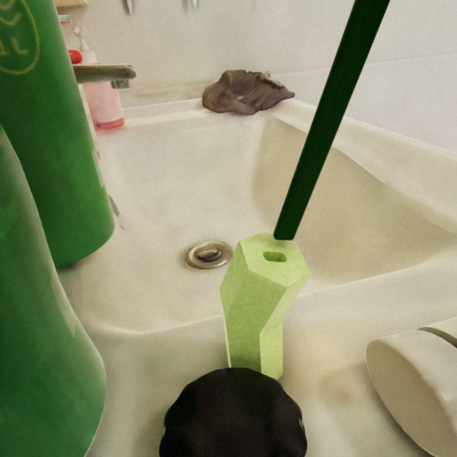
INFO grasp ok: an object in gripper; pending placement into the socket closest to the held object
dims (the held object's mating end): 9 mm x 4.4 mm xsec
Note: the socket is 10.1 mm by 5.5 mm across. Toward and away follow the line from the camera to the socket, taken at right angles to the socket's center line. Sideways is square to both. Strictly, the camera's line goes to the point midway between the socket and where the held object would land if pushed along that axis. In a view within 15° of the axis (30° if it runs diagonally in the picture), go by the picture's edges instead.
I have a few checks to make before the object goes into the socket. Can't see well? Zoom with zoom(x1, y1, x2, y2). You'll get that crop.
zoom(230, 160, 350, 280)
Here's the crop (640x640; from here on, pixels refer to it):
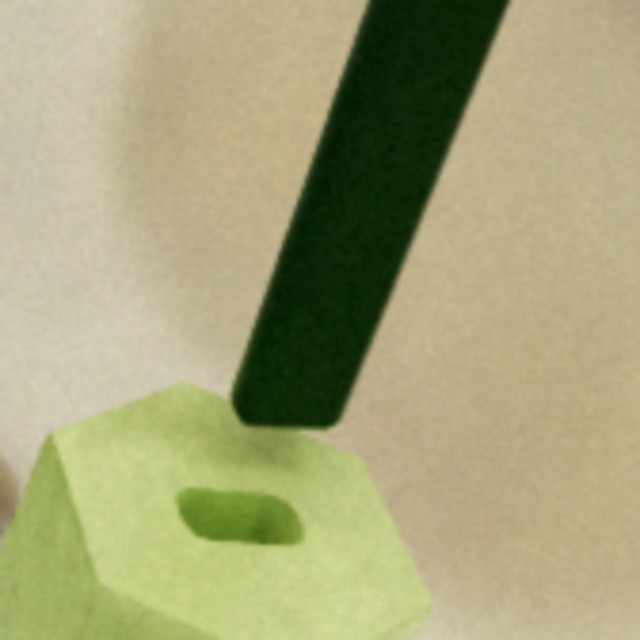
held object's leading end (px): (281, 419)
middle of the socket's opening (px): (240, 516)
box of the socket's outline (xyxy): [176, 487, 304, 546]
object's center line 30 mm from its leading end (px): (409, 76)
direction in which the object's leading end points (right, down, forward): [-0.20, 0.79, 0.58]
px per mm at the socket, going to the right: 13.6
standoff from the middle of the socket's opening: 3.2 mm
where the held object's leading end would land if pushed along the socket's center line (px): (265, 449)
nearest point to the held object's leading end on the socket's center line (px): (256, 486)

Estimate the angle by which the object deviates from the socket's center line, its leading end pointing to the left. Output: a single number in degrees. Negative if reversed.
-5.4

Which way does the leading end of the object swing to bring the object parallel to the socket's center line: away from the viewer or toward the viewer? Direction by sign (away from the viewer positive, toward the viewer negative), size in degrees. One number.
0.0

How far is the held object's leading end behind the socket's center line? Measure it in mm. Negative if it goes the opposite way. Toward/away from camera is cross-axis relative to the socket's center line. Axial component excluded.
9.1
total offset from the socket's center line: 9.2 mm
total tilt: 5.4°
